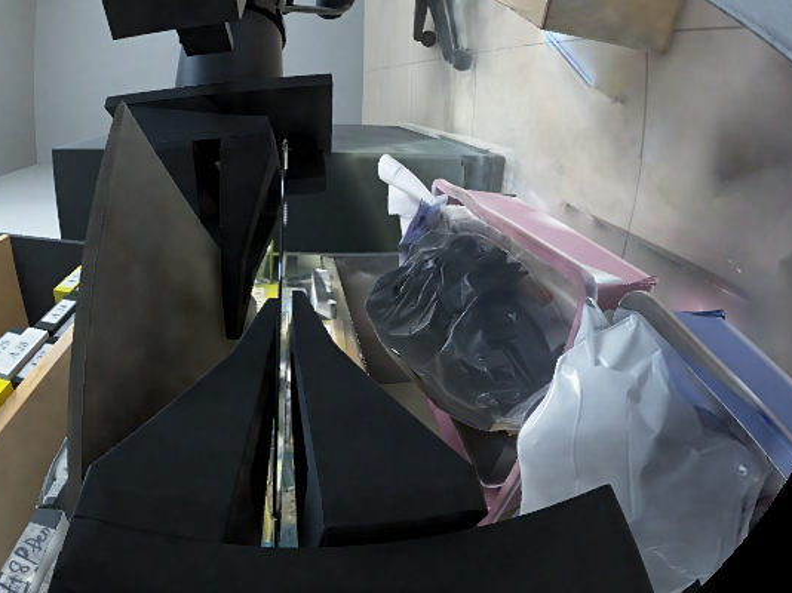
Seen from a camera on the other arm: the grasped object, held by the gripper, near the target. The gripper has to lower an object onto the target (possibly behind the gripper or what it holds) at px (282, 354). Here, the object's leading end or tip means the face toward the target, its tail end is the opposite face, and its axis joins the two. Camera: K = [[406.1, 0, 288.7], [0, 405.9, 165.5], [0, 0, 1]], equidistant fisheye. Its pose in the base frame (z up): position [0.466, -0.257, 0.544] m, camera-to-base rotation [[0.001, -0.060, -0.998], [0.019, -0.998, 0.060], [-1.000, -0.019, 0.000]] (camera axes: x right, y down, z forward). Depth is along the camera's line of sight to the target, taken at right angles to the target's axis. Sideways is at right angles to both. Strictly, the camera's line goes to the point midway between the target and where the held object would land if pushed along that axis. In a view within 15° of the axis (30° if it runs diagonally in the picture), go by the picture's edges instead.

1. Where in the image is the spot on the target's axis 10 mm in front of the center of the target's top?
(256, 353)

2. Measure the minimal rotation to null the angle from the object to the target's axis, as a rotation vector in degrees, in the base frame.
[-5, 3, 0]

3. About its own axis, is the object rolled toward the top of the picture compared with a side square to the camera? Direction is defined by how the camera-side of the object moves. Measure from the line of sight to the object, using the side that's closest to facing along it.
yes

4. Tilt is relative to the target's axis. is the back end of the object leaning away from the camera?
yes

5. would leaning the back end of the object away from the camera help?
no

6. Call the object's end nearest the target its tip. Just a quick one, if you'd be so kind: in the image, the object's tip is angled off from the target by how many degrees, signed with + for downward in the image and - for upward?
-4°

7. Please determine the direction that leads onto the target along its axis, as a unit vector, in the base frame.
[0.00, 0.00, -1.00]

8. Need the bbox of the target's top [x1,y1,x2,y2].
[273, 122, 284, 535]

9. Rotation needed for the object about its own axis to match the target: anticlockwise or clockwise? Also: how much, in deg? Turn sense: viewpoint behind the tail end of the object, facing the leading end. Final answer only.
0°

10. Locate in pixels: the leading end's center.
(221, 358)

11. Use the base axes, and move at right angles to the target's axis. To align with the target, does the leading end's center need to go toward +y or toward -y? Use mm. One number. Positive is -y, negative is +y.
1.0

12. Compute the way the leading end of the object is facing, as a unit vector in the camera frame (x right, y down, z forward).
[1.00, -0.08, -0.05]

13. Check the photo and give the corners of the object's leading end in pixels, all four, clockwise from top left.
(127, 103), (258, 302), (261, 441), (86, 553)

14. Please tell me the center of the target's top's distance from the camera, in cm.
16.7 cm

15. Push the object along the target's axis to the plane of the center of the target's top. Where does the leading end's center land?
(281, 361)

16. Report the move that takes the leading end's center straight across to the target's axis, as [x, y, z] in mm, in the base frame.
[-9.1, -1.0, 0.0]

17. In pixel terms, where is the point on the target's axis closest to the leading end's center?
(225, 352)
